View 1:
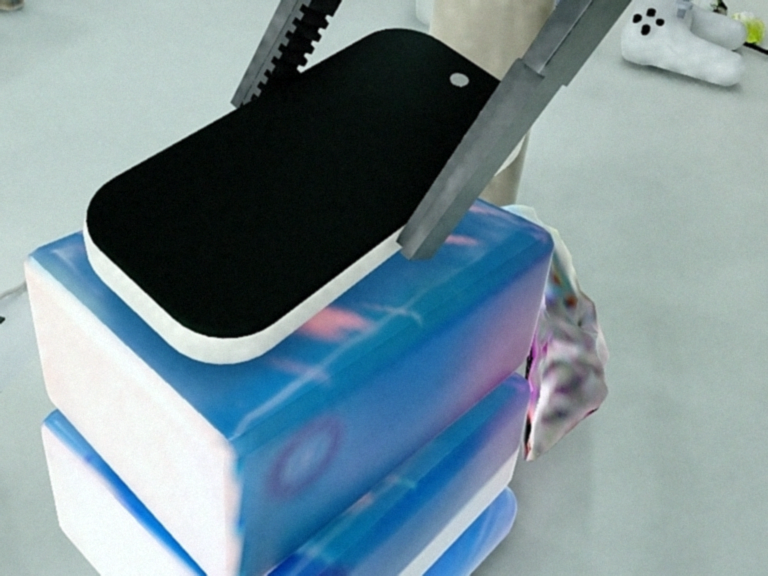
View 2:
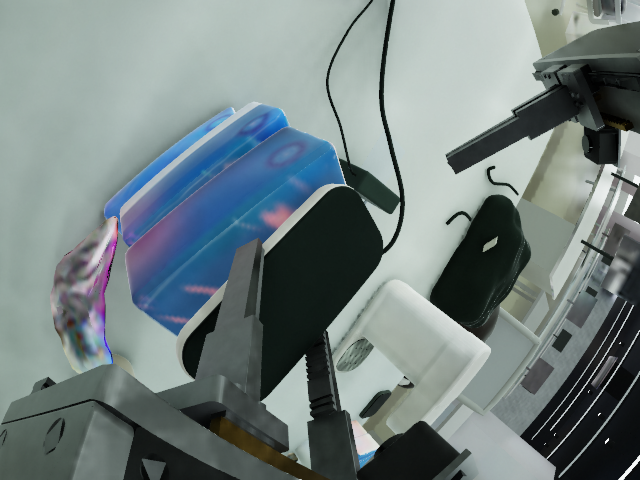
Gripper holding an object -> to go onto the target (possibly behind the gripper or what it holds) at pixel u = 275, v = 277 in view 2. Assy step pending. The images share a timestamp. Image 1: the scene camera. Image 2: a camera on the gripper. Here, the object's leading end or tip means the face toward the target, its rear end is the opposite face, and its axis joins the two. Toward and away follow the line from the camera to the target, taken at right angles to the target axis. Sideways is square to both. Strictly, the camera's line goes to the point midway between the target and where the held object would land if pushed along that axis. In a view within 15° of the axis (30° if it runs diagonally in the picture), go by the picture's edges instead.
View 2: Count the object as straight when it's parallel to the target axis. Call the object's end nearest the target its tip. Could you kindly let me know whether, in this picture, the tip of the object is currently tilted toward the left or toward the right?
The tip is tilted toward the left.

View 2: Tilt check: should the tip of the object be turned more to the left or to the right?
right

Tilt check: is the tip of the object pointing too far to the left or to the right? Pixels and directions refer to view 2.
left

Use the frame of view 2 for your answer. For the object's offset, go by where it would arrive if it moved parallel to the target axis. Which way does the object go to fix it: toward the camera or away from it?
Away from the camera, 8 mm.

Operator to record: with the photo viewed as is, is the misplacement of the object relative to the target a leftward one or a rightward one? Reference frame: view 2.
Leftward

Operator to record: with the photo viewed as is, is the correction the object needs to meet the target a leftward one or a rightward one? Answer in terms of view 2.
Rightward

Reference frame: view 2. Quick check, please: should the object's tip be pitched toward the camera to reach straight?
Yes

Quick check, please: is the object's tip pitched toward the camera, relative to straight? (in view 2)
No

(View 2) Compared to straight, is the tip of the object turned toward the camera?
No
